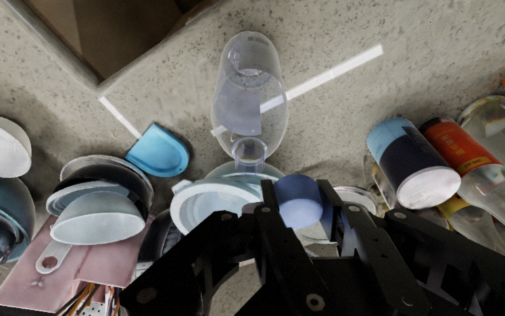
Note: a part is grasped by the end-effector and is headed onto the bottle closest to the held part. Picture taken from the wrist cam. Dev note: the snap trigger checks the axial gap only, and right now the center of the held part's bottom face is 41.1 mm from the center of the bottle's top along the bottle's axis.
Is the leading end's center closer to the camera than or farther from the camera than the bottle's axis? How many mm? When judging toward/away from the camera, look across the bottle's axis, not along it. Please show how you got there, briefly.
Leading end at (294, 190), bottle at (249, 165)
Gap along the axis ≈ 41.1 mm
Pushed straight on, it lands at (286, 151)
Its miss has a component of 11.6 px closer to the camera
Scale that way ≈ 1.0 px/mm
Offset = 11.6 / 1.0 = 11.6 mm
Answer: 11.6 mm closer
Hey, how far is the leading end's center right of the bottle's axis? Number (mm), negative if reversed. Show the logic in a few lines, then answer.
Leading end at (294, 190), bottle at (249, 165)
Gap along the axis ≈ 41.1 mm
Pushed straight on, it lands at (286, 151)
Its miss has a component of 38.2 px right
Scale that way ≈ 1.3 px/mm
Offset = 38.2 / 1.3 = 29.4 mm
Answer: 29.4
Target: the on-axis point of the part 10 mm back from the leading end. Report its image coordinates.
(296, 203)
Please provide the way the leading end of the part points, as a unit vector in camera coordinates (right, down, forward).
[-0.01, -0.65, 0.76]
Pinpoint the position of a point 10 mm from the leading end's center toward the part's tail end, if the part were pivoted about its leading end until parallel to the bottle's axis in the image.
(296, 203)
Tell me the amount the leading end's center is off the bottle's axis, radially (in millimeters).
31.7
